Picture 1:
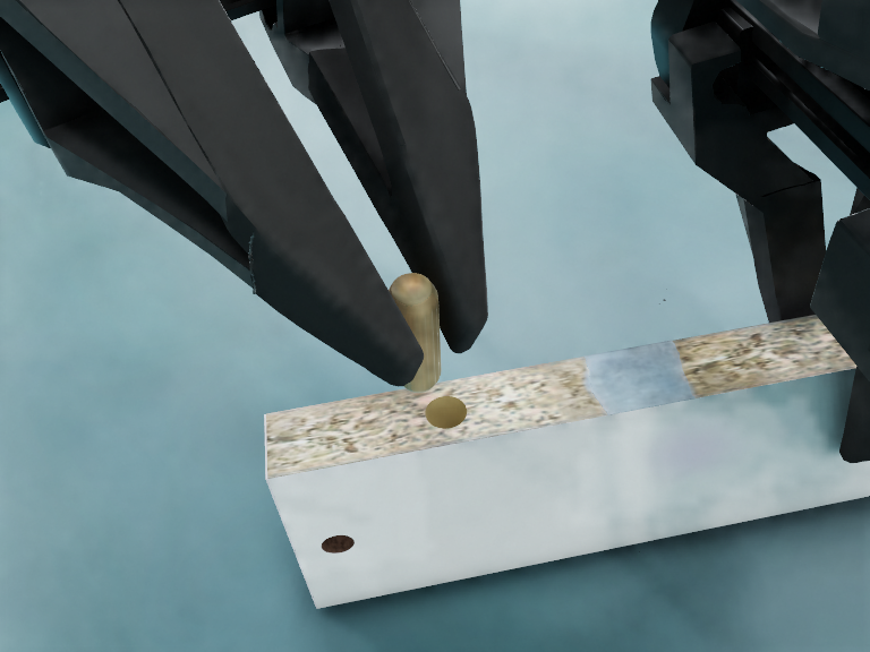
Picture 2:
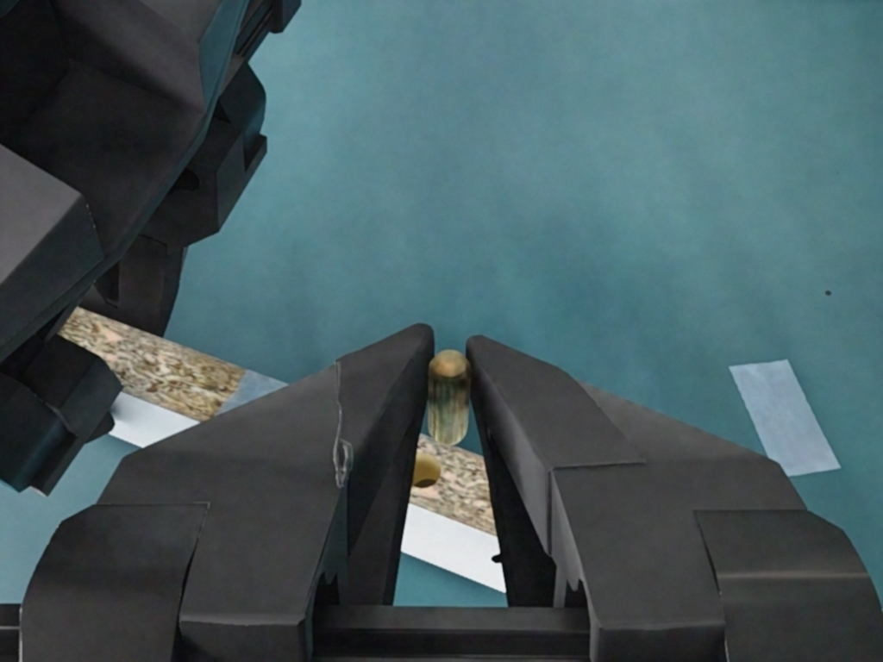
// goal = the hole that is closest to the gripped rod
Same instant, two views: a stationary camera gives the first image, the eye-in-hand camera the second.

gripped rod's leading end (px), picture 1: (419, 378)
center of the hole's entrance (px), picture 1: (446, 412)
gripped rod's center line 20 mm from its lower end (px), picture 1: (413, 308)
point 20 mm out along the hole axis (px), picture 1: (441, 339)
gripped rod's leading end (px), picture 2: (447, 432)
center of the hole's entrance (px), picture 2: (422, 470)
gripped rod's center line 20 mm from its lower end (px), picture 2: (449, 377)
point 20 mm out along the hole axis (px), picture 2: (414, 437)
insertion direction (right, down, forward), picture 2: [0.06, 0.47, 0.88]
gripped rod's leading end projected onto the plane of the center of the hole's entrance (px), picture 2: (451, 460)
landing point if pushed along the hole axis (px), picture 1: (424, 435)

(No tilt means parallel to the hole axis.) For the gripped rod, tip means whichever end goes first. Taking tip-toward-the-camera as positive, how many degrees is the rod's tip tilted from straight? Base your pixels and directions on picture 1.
-10 degrees

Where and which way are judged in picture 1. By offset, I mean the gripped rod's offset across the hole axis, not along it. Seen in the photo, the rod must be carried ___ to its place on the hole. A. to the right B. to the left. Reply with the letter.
A

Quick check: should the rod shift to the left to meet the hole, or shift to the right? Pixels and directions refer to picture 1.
It should shift to the right.

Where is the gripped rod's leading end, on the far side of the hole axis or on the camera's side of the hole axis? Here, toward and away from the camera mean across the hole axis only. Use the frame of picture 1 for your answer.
camera's side

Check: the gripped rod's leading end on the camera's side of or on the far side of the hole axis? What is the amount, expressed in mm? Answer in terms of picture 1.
camera's side, 5.0 mm

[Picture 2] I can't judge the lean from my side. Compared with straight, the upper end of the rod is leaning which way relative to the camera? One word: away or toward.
away

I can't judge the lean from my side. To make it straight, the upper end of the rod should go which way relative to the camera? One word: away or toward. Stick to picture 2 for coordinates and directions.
toward
